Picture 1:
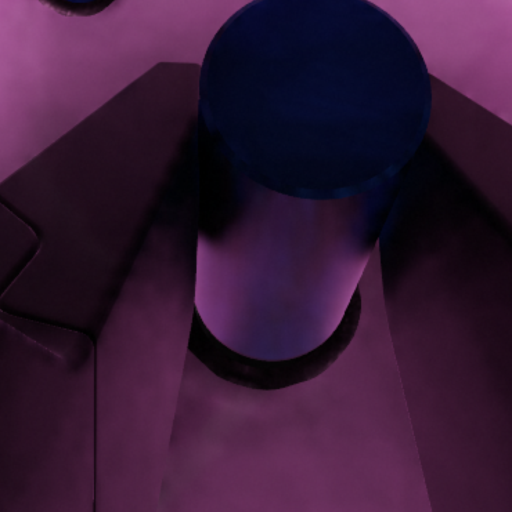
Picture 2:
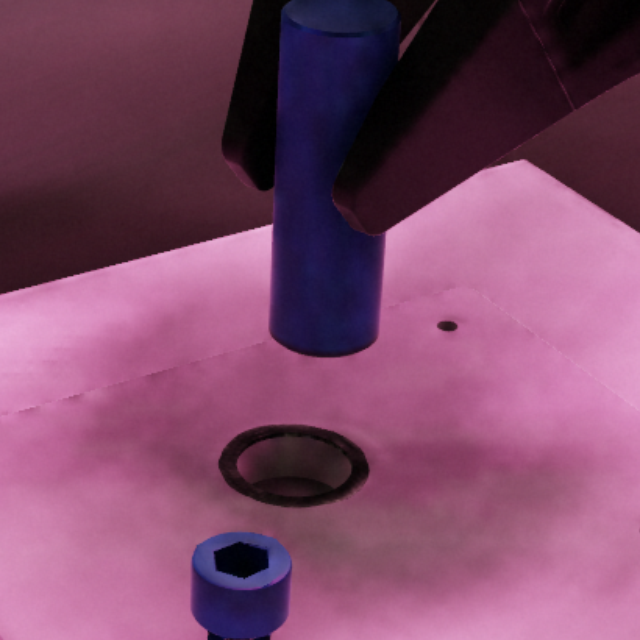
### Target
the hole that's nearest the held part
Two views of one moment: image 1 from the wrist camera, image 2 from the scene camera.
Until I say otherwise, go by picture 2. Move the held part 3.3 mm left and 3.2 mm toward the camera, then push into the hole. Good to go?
Yes. It's already straight, so go ahead.
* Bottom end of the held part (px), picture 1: [270, 282]
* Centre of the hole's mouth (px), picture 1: [266, 295]
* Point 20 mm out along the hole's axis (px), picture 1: [276, 242]
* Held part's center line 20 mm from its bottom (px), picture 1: [284, 221]
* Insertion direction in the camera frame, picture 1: [-0.02, 0.48, 0.88]
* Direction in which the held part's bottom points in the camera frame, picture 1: [-0.03, 0.47, 0.88]
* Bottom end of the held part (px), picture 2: [323, 331]
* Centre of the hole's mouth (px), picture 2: [294, 463]
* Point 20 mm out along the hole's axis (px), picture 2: [299, 348]
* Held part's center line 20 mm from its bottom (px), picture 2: [330, 208]
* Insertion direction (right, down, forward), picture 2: [0.00, 0.86, 0.52]
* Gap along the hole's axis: 21.1 mm
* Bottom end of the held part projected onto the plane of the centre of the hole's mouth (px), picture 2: [317, 453]
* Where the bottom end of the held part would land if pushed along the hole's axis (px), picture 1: [259, 334]
